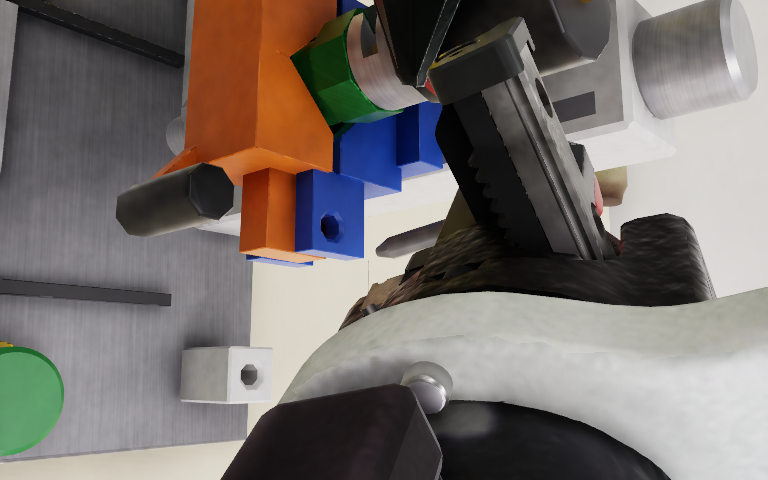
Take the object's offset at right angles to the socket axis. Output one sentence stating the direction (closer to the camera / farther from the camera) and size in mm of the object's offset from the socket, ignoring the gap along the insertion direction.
The object is 2 mm farther from the camera.

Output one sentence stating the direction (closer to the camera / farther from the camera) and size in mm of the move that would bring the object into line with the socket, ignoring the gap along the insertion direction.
Move it 2 mm closer to the camera.

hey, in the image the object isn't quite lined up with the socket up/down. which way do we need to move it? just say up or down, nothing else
up

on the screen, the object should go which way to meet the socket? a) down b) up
b

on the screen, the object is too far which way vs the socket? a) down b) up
a

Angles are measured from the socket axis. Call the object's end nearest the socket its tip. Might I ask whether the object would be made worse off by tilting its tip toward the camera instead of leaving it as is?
Yes

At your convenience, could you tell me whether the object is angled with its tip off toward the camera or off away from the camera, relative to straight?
Toward

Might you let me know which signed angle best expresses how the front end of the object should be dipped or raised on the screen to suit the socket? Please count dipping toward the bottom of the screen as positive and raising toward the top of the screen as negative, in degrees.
-8°

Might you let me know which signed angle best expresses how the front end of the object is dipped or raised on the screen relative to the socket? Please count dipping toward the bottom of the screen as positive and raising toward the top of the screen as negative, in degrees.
+8°
